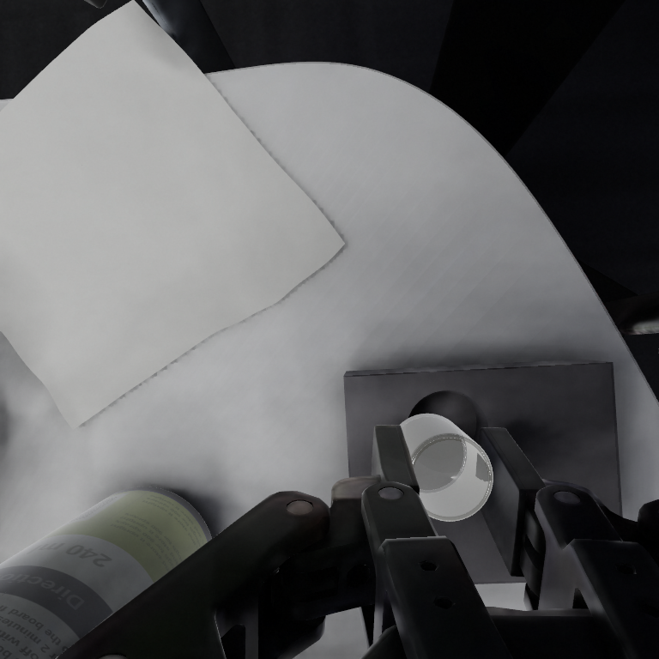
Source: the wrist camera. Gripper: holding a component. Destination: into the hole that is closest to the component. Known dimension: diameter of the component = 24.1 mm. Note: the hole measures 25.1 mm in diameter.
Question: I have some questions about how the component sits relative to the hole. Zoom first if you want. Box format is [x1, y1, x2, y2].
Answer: [320, 350, 530, 560]
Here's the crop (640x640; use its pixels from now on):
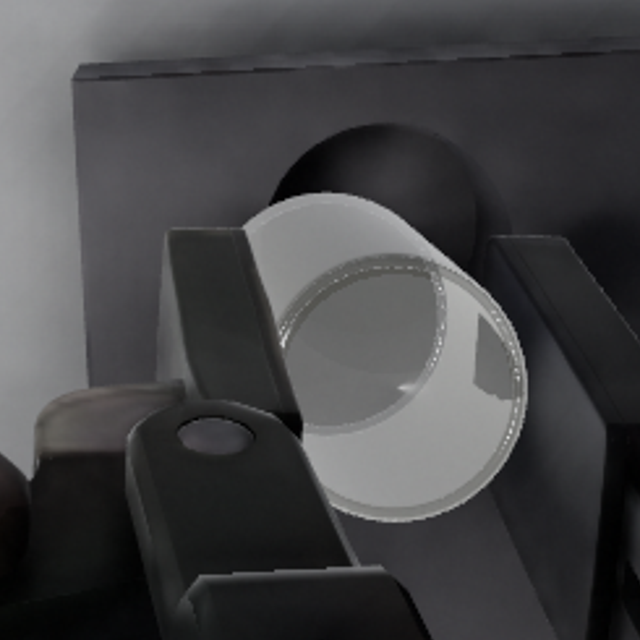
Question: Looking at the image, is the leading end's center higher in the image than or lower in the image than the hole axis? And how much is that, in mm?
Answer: Lower, 6 mm
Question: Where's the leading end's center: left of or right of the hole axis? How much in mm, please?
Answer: Left, 6 mm
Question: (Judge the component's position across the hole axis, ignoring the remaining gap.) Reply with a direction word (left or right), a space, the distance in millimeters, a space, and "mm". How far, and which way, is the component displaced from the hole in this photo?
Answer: left 6 mm
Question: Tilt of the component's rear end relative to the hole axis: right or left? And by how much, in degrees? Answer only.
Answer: Right, 4°
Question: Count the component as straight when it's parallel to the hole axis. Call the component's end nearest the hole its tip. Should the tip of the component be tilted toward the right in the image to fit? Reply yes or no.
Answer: yes
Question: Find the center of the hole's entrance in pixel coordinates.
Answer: (387, 248)
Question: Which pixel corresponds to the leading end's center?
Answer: (326, 313)
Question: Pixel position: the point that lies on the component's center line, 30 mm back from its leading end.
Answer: (385, 378)
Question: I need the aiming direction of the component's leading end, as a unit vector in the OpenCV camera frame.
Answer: [0.00, 0.02, 1.00]
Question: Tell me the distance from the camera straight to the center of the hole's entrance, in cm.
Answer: 19.4 cm
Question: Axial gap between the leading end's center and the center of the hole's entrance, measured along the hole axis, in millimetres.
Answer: Hard to tell when looking along the axis: probably 0 to 16 mm. A look from the side would settle it.
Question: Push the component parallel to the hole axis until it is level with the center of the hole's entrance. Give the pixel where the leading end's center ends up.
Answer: (324, 310)
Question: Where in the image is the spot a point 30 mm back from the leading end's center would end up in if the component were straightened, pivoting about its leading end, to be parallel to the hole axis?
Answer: (362, 380)
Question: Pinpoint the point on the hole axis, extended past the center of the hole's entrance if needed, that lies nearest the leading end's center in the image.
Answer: (389, 251)
